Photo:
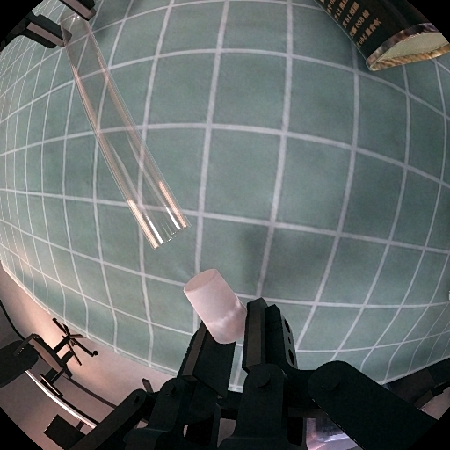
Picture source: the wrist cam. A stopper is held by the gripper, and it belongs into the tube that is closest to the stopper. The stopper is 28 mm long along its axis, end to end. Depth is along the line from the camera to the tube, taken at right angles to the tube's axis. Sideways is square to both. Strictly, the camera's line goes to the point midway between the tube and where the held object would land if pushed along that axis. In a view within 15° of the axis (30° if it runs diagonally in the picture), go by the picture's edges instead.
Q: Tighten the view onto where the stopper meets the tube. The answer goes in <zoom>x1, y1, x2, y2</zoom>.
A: <zoom>110, 210, 270, 370</zoom>
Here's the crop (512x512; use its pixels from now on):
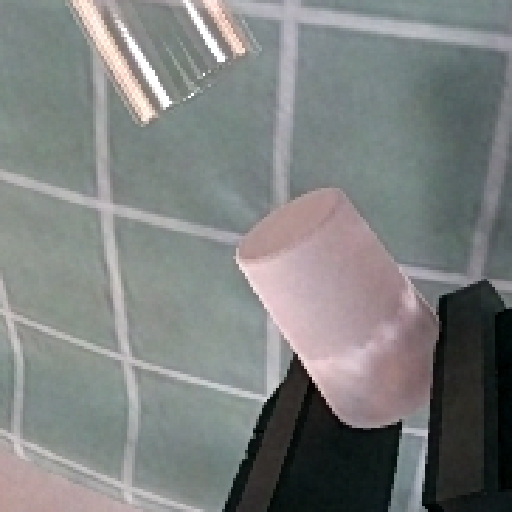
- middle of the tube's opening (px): (199, 87)
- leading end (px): (286, 222)
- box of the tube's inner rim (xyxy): [144, 53, 255, 122]
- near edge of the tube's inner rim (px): (202, 92)
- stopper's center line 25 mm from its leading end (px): (385, 362)
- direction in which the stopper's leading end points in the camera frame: [-0.50, -0.86, -0.15]
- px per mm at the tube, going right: 7.3
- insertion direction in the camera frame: [-0.49, -0.86, -0.16]
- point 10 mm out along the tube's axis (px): (237, 148)
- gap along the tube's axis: 18.7 mm
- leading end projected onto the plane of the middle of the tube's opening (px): (205, 94)

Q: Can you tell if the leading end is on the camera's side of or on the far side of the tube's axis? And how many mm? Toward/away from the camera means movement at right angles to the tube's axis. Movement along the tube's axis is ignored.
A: Hard to tell from this view: somewhere between 17.0 mm to the camera's side and 2.0 mm to the far side. I'd look again from closer, or from another side.
